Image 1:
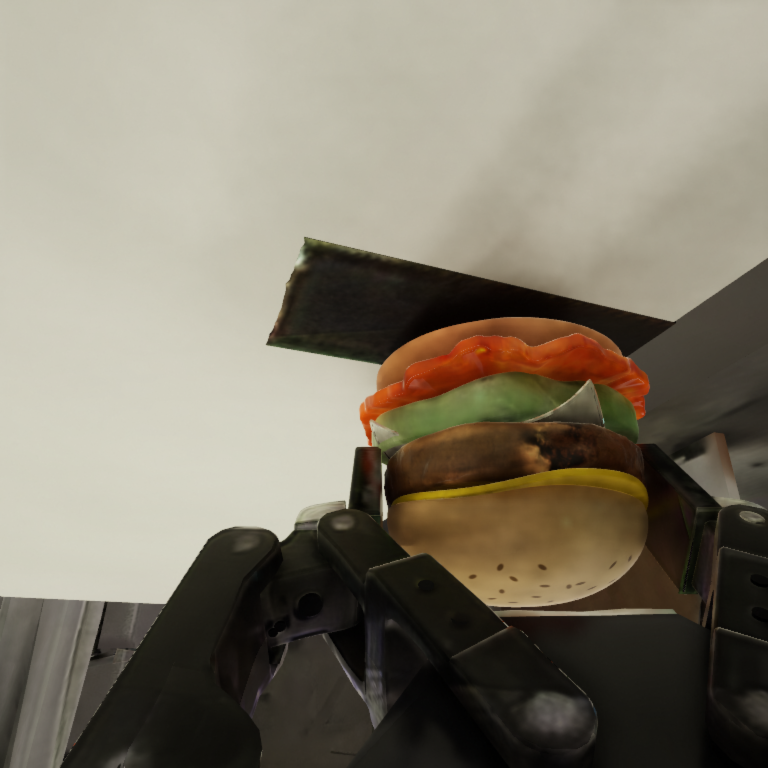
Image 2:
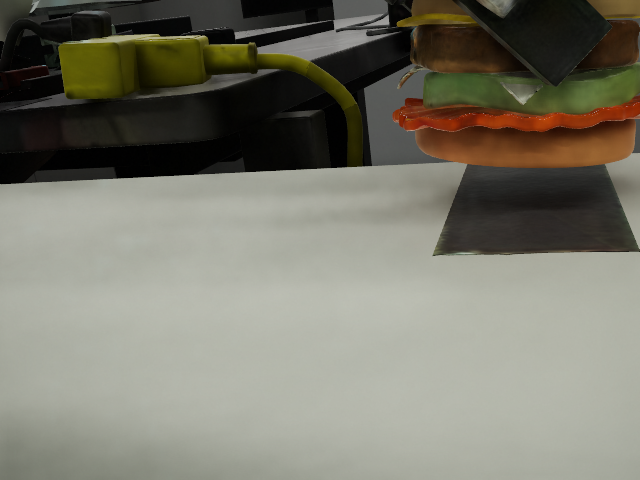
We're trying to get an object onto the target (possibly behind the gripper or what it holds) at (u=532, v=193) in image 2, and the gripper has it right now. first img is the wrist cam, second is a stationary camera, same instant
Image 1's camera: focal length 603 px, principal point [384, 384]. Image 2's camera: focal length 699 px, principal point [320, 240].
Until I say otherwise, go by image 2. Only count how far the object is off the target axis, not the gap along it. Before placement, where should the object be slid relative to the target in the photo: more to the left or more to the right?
It should be slid more to the right.
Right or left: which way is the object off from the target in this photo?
It's off to the left.
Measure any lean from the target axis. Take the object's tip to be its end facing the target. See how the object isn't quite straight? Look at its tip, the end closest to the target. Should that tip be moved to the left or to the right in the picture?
Right
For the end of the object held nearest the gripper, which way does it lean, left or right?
right
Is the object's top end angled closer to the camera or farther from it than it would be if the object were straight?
It's angled farther from the camera.
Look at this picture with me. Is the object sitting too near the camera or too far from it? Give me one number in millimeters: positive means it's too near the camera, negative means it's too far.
-5.2 mm
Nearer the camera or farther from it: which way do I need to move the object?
Nearer the camera.
